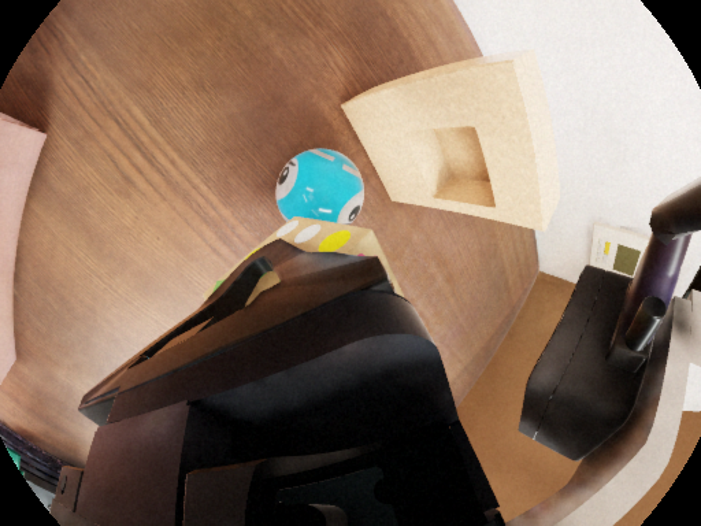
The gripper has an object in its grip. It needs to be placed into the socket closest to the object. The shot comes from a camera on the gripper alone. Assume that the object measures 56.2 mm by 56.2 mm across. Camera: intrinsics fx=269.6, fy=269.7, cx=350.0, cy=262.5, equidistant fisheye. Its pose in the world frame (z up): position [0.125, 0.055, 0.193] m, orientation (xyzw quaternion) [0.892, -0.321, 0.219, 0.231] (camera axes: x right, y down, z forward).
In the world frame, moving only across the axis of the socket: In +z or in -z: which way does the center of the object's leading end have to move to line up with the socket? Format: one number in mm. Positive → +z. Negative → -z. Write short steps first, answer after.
Move down in the image ≈ -4.6 mm, along [0.00, -0.81, 0.58]
Move away from the camera ≈ 21.3 mm, along [0.00, -0.58, -0.81]
z: -4.6 × 0.58 + 21.3 × -0.81 = -19.9 mm
Final answer: -19.9
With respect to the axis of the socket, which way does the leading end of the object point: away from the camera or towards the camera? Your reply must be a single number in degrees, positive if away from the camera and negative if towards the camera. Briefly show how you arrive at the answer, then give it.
If it were straight, the object would be seen about 76° from end-on
It's seen about 70° from end-on
Its tail end leans 76 - 70 = 6° towards the camera, so its leading end points away from the camera
Final answer: 6
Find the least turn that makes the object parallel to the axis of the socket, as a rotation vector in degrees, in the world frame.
[0, -5, 4]
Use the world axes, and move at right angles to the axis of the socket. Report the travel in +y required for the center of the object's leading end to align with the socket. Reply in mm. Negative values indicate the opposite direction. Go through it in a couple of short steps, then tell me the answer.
Move down in the image ≈ -4.6 mm, along [0.00, -0.81, 0.58]
Move away from the camera ≈ 21.3 mm, along [0.00, -0.58, -0.81]
y: -4.6 × -0.81 + 21.3 × -0.58 = -8.6 mm
Final answer: -8.6
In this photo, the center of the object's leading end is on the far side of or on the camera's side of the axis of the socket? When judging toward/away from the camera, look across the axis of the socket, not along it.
camera's side
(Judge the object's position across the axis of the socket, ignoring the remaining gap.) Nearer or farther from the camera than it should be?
nearer
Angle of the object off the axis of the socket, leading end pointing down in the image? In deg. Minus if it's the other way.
1
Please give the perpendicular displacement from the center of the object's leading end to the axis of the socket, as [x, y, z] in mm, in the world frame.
[0.0, -8.8, -20.0]
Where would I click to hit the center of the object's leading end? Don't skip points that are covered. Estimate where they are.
[356, 271]
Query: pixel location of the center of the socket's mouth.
[450, 167]
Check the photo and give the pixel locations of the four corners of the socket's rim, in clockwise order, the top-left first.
[403, 131], [474, 126], [496, 208], [431, 197]
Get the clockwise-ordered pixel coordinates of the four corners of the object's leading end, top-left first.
[295, 214], [374, 226], [423, 334], [346, 295]
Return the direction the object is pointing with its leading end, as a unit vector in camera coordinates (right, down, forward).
[0.68, -0.64, 0.35]
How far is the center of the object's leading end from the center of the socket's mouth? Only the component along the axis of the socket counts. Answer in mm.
98.9 mm
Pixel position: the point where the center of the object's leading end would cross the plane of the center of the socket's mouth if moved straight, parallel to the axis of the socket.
[472, 156]
